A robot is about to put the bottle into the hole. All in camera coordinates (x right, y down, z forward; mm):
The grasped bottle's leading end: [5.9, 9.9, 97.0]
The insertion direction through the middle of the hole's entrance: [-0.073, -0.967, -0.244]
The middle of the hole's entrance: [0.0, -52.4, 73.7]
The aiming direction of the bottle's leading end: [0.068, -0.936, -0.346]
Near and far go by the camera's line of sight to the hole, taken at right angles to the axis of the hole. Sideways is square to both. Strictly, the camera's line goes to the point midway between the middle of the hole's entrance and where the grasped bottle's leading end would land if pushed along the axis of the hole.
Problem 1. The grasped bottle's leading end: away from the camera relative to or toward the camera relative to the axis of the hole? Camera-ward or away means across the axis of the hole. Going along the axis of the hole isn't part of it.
Away
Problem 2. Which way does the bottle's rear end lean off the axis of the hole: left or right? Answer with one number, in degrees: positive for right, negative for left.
-8
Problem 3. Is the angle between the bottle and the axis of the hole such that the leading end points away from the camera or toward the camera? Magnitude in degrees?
6° toward
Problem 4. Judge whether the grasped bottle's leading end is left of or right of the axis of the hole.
Right
